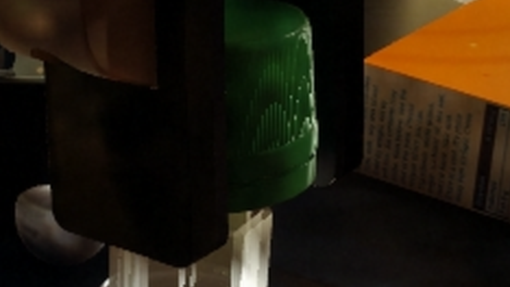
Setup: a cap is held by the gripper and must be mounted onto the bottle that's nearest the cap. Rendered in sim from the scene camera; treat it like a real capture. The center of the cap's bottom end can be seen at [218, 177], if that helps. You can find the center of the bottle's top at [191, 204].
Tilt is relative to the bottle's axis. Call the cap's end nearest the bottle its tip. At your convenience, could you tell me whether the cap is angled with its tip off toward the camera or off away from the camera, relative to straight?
Toward
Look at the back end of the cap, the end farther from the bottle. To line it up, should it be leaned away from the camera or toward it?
Toward it
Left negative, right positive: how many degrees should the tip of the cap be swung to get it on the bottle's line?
-7.0°
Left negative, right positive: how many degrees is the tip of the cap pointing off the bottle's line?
7.0°
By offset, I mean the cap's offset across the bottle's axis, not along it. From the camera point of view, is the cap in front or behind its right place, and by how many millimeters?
Behind, 1.1 mm
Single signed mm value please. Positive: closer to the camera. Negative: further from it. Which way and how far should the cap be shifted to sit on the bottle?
1.1
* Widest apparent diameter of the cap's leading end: 195 px
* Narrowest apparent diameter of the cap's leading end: 72 px
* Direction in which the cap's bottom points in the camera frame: [0.07, 0.93, 0.35]
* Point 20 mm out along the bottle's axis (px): [199, 58]
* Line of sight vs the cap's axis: 68.4 degrees
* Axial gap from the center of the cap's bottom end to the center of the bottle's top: 3.5 mm
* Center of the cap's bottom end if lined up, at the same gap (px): [193, 179]
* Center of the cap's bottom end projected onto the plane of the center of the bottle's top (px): [217, 202]
